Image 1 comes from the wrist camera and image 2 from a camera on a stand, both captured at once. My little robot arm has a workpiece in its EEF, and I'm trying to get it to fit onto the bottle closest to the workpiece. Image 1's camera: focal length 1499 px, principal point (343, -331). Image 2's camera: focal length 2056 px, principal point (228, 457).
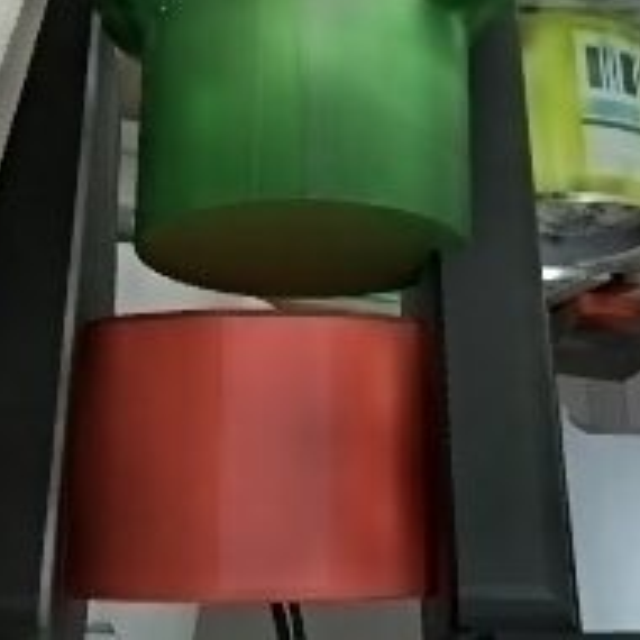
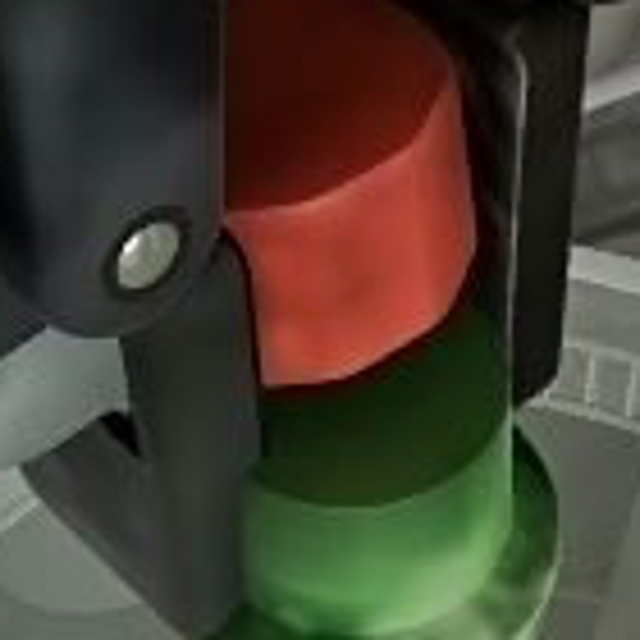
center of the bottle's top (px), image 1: (302, 254)
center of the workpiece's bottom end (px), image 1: (258, 329)
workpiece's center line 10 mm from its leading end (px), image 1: (254, 509)
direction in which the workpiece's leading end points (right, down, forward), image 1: [-0.01, -0.87, 0.49]
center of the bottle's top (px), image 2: (349, 379)
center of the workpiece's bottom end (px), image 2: (291, 262)
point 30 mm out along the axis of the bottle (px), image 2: (335, 10)
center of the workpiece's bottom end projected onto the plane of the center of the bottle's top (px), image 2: (293, 285)
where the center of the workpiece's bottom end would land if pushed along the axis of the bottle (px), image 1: (259, 293)

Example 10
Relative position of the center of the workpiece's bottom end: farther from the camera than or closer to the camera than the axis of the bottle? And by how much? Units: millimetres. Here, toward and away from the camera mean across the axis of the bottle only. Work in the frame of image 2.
farther, 8.3 mm

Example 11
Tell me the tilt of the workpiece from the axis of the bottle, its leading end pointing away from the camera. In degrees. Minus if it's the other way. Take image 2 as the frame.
-6

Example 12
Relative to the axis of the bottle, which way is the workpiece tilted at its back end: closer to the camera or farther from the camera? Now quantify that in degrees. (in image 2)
farther, 6°

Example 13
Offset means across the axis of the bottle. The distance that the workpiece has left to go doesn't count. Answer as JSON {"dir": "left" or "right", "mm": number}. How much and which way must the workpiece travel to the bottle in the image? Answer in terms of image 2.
{"dir": "right", "mm": 3.3}

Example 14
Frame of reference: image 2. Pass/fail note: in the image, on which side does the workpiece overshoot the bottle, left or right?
Left

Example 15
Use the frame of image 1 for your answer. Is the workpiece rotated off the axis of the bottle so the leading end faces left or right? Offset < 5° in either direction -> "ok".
ok

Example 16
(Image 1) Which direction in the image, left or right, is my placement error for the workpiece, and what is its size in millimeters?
Left, 2.7 mm

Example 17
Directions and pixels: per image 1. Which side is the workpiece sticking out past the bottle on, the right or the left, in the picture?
left

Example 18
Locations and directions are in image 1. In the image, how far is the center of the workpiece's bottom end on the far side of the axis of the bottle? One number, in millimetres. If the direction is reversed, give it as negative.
8.5

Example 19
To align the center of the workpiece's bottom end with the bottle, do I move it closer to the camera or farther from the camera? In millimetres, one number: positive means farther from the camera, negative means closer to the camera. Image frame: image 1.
-8.5
